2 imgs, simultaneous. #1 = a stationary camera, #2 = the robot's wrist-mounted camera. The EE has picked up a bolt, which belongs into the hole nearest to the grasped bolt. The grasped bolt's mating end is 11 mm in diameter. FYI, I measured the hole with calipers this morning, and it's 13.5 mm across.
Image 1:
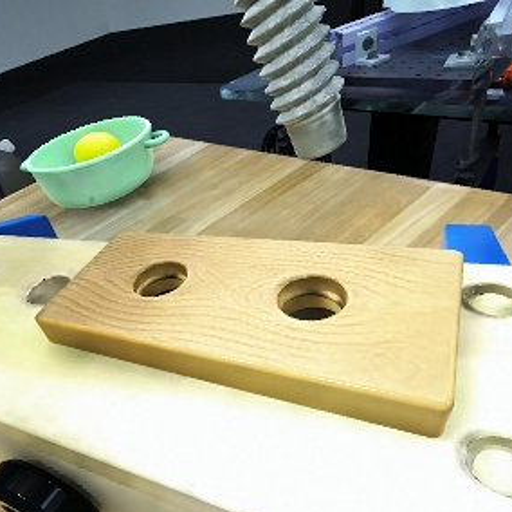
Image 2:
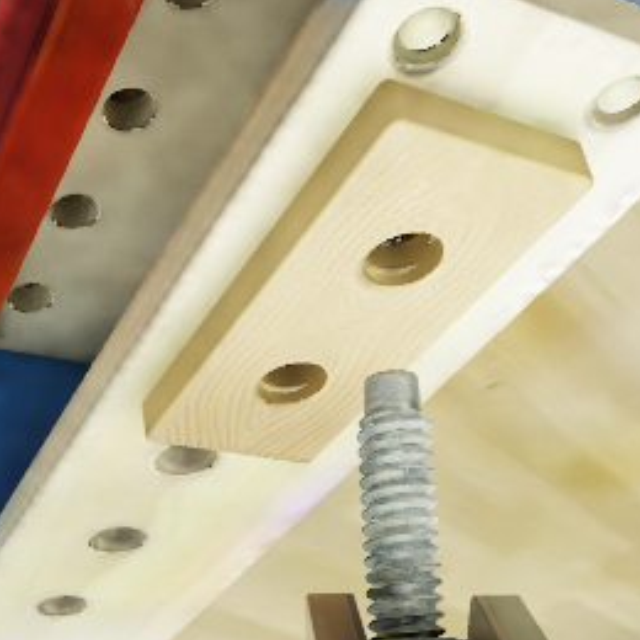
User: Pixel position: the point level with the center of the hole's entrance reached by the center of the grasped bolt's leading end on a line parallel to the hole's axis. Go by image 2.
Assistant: x=358, y=249
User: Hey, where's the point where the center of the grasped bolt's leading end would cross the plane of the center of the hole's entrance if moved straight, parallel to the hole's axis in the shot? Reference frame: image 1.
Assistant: x=323, y=268
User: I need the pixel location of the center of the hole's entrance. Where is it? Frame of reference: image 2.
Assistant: x=403, y=261
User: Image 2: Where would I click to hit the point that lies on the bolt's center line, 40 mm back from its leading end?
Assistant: x=406, y=634
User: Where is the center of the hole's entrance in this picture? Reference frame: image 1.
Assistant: x=311, y=296
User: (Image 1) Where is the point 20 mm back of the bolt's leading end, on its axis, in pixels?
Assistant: x=282, y=17
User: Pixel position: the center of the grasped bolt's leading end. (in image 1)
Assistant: x=322, y=149
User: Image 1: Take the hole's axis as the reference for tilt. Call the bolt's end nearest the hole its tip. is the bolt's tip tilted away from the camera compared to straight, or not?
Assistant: no
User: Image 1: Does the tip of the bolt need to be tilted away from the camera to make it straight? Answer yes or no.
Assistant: yes
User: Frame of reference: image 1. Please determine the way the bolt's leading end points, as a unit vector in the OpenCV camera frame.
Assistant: [0.46, 0.72, 0.52]
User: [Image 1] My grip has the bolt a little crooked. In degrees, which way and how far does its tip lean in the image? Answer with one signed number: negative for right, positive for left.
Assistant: -15°
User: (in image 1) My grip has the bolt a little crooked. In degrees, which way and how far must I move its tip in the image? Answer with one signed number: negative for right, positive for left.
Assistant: 15°
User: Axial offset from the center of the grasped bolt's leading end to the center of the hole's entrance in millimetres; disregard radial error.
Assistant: 25.3 mm
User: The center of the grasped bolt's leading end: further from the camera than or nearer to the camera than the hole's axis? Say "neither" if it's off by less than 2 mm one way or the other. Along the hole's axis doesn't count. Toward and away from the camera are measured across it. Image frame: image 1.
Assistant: further
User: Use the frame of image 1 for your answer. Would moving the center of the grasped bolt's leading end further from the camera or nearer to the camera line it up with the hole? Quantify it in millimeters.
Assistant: nearer, 8.9 mm
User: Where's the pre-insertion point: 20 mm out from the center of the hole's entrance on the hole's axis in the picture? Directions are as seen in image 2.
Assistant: x=430, y=359
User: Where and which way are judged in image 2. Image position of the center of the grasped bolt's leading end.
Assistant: x=390, y=377
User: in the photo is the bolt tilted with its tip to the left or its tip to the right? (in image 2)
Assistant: right
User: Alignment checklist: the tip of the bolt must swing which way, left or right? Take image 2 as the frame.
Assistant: left
